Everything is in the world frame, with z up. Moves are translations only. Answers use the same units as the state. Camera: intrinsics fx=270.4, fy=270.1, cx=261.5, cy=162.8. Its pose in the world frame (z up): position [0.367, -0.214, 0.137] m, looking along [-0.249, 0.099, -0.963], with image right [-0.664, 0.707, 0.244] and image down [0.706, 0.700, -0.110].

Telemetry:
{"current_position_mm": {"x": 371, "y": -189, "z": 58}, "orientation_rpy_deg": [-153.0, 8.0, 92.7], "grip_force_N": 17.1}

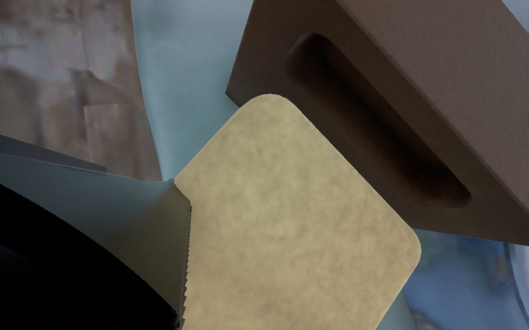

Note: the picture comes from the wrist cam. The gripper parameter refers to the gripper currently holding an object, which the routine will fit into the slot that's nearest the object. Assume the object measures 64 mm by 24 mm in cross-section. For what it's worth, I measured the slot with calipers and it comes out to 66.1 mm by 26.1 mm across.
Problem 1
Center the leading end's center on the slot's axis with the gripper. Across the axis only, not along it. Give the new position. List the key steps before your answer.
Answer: Now at {"x": 371, "y": -189, "z": 58}
Move by {"x": 0, "y": -1, "z": 0}
x: 371 + 0 = 371
y: -189 - 1 = -190
z: 58 + 0 = 58
Answer: {"x": 371, "y": -190, "z": 58}
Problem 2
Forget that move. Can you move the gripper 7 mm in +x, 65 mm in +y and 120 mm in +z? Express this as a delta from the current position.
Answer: {"x": 7, "y": 65, "z": 120}
